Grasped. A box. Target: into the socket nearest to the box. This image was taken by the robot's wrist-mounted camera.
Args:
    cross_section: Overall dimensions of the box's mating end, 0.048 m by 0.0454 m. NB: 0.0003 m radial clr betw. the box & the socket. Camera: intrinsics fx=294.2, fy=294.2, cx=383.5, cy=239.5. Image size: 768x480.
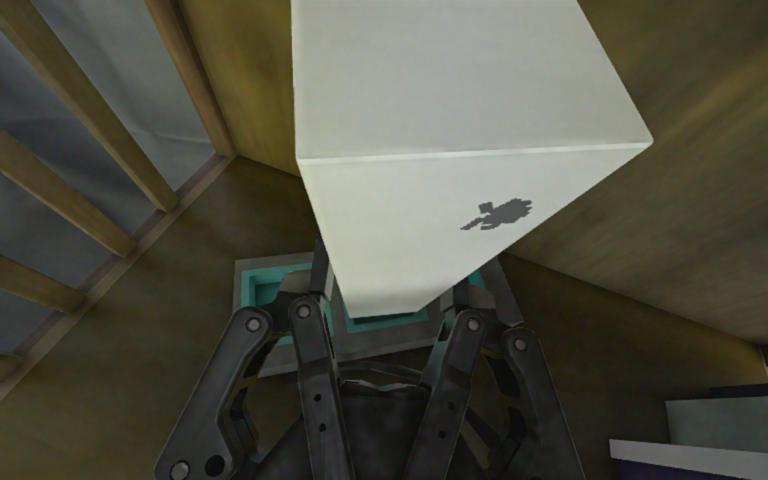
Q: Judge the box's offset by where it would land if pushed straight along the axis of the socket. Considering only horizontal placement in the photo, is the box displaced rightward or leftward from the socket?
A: It's displaced leftward.
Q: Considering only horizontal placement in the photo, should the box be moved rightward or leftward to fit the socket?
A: It should be moved rightward.
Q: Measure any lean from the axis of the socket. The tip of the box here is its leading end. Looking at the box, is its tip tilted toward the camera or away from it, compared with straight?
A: away
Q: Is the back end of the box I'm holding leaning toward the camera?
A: Yes.
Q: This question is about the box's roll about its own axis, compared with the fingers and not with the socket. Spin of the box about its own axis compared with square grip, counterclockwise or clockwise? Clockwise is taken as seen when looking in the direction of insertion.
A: Counterclockwise
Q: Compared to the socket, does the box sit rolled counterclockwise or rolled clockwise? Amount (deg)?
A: Clockwise, 4.2 degrees
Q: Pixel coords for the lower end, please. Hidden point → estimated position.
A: (379, 282)
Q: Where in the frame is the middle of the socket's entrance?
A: (381, 288)
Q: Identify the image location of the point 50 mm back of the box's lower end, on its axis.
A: (385, 261)
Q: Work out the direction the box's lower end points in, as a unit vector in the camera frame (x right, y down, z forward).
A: [-0.07, 0.36, 0.93]
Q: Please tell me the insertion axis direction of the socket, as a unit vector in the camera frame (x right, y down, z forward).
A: [-0.12, 0.51, 0.85]
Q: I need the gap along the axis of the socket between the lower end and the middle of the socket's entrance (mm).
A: 10.6 mm
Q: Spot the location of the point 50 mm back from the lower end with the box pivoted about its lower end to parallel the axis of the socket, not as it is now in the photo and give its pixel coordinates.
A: (389, 247)
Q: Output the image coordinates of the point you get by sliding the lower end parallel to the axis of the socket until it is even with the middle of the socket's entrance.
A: (378, 287)
